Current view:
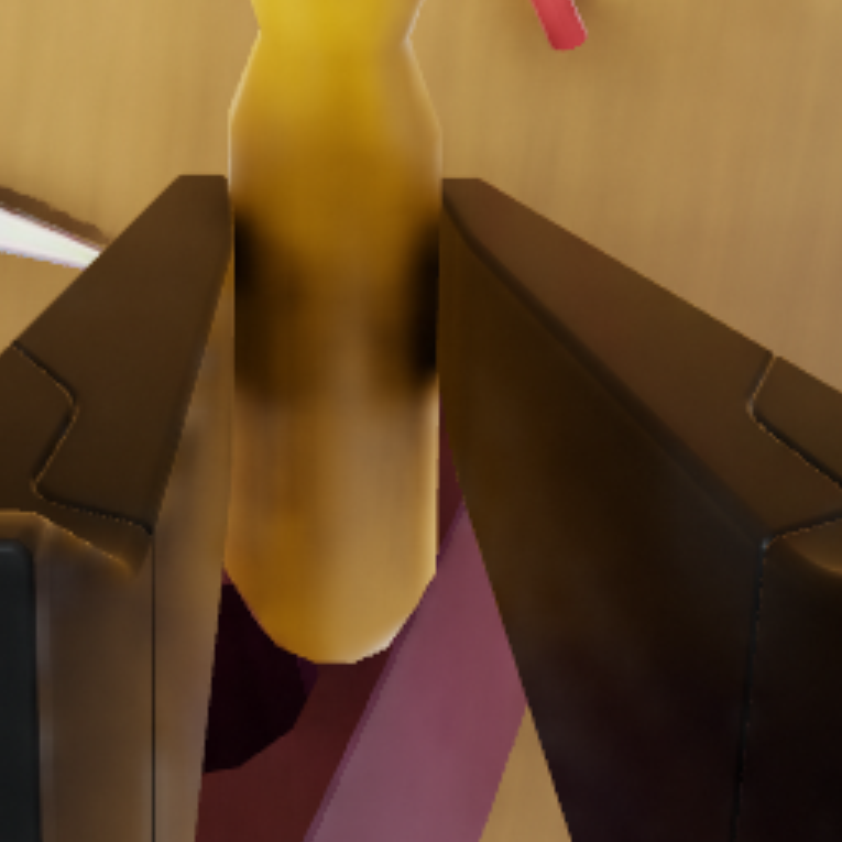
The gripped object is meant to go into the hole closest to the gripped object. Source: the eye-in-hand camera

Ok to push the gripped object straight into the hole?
No. Tilt the gripped object's back end 13.0 degrees left, pivoting on its leading end. Move the gripped object 10.7 mm left and 3.4 mm away from the camera. Then push it straight in.

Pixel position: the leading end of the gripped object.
(326, 616)

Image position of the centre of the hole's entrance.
(205, 673)

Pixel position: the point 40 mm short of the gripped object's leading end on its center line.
(332, 145)

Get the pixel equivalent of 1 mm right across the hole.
12.2

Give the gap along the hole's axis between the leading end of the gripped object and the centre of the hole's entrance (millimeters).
4.8 mm

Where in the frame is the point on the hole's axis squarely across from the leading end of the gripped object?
(191, 624)

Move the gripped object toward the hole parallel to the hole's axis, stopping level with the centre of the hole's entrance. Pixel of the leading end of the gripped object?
(338, 666)
